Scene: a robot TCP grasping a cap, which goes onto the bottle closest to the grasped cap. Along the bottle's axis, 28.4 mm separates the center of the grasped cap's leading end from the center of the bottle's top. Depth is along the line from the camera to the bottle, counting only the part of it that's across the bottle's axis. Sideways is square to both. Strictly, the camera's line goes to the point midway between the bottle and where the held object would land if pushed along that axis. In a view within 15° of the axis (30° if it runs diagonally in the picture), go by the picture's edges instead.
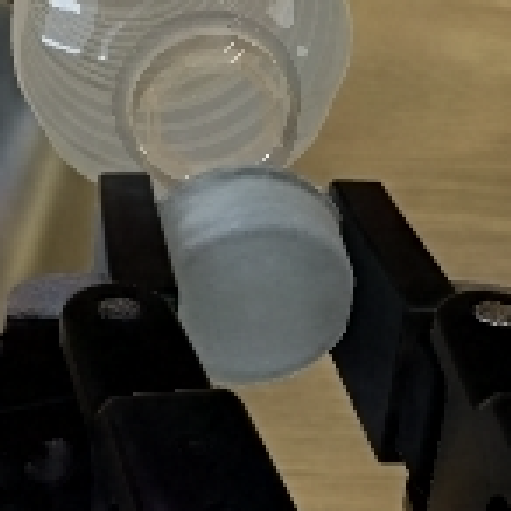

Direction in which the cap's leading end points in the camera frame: [-0.04, -0.53, 0.85]
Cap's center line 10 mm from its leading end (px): [250, 299]
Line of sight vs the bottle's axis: 22 deg
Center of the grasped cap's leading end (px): [239, 254]
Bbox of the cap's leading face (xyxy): [132, 162, 346, 337]
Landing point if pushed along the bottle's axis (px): [209, 172]
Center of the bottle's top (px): [217, 127]
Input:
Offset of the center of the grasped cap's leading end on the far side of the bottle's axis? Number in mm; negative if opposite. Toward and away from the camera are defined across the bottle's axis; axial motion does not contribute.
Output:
6.5
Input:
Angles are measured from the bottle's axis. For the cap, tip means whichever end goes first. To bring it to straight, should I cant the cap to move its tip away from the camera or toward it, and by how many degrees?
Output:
Tip away from the camera, 8°
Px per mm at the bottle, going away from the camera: 6.0
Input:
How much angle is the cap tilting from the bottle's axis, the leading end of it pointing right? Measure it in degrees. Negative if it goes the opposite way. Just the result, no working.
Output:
4
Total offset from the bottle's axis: 7.5 mm
